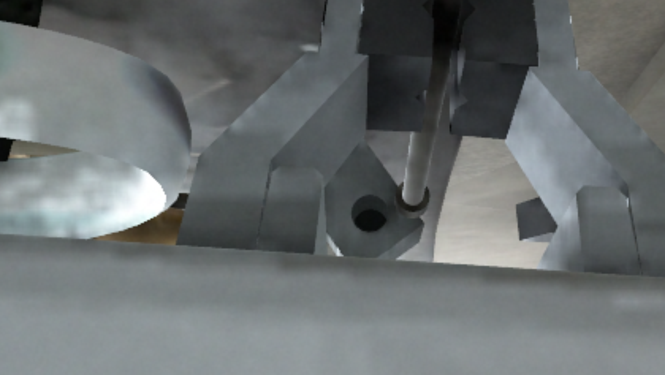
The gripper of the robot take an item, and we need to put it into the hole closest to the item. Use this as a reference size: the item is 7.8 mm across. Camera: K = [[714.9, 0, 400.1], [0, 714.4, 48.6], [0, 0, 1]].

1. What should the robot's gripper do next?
Tilt the item's rear end 8° down in the image, pivoting on its leading end. Shift the item 9.8 mm left and 1.9 mm down in the image. Then guide it straight in.

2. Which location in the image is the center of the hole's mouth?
(369, 213)

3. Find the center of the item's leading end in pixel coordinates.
(411, 202)

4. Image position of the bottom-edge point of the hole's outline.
(369, 232)

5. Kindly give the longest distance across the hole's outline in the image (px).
38 px

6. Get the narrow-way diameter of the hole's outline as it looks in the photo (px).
36 px

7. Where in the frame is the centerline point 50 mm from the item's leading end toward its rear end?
(429, 97)

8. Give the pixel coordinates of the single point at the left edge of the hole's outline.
(350, 213)

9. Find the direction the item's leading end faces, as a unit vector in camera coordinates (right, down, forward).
[-0.05, 0.54, 0.84]

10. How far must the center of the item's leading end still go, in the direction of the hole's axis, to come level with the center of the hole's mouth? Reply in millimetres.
Can't tell exactly from nearly end-on: roughly 0 to 16 mm. A side view would help.

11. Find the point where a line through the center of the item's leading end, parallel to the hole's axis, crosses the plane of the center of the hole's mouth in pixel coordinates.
(411, 205)
